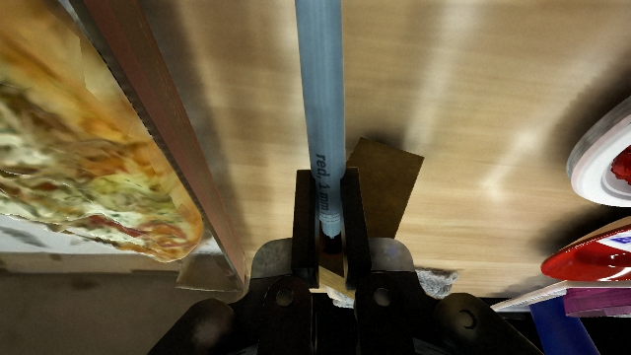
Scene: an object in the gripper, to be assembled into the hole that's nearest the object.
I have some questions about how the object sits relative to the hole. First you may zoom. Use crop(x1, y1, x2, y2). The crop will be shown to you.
crop(290, 180, 390, 280)
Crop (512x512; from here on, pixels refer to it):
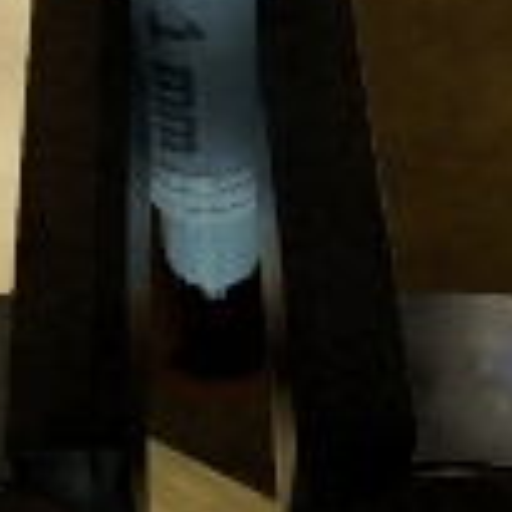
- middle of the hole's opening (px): [217, 300]
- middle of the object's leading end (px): [216, 291]
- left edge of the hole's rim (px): [136, 304]
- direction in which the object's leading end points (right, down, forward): [0.08, 0.63, 0.77]
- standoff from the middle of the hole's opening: 2.6 mm
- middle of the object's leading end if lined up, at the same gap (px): [216, 290]
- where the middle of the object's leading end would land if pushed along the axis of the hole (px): [216, 301]
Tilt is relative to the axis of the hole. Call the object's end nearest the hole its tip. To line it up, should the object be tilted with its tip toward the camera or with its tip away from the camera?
Tilt it 5.3° with its tip away from the camera.
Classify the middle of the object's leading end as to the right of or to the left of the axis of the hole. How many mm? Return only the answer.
0.0 mm
